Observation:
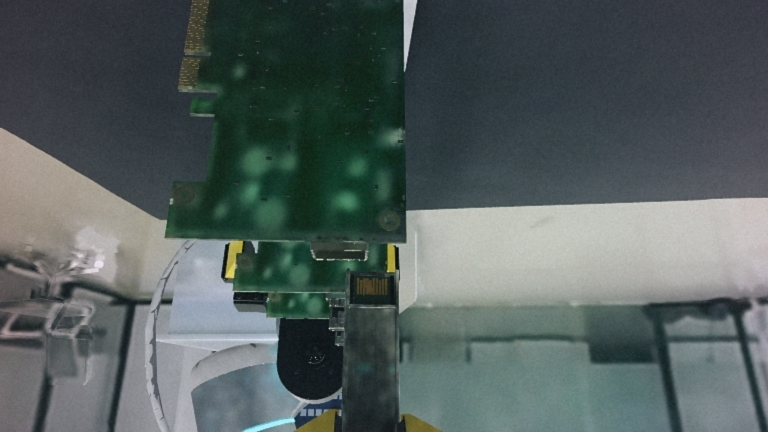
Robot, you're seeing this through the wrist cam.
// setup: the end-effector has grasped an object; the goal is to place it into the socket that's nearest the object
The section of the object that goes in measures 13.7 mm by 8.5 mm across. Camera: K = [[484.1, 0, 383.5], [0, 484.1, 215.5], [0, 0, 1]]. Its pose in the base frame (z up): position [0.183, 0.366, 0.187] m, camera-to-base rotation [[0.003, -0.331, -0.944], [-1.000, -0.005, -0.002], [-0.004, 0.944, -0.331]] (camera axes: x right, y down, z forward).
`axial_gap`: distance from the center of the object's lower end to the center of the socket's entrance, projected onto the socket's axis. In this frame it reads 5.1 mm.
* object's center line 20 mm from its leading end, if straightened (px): [370, 348]
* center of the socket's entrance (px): [340, 254]
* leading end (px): [371, 270]
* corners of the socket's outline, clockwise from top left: [312, 249], [365, 250], [365, 259], [315, 258]
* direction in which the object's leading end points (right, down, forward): [0.00, -0.94, 0.34]

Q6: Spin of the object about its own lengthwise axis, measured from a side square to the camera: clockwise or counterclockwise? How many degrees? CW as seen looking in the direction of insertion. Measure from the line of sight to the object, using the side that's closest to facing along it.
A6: clockwise, 3.6 deg

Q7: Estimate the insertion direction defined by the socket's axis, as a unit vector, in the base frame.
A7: [0.00, 0.00, -1.00]
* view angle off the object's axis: 76.6 deg

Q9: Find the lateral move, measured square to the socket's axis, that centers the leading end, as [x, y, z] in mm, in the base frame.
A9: [-3.9, 8.9, 0.0]
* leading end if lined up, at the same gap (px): [339, 273]
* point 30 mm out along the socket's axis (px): [336, 369]

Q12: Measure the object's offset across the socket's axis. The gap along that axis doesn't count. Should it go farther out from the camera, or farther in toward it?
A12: Farther out from the camera, 4.4 mm.

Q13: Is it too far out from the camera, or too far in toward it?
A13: Too far in toward the camera, 4.4 mm.

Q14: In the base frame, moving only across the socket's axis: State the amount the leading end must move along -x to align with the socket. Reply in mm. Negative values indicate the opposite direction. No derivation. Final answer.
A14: 3.9
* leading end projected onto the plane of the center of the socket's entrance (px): [372, 251]

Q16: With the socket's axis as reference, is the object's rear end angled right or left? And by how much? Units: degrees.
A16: left, 0.1 deg

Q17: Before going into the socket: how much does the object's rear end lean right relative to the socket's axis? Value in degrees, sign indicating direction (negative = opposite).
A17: -0.1

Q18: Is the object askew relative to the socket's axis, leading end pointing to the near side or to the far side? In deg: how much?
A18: far side, 0.5 deg
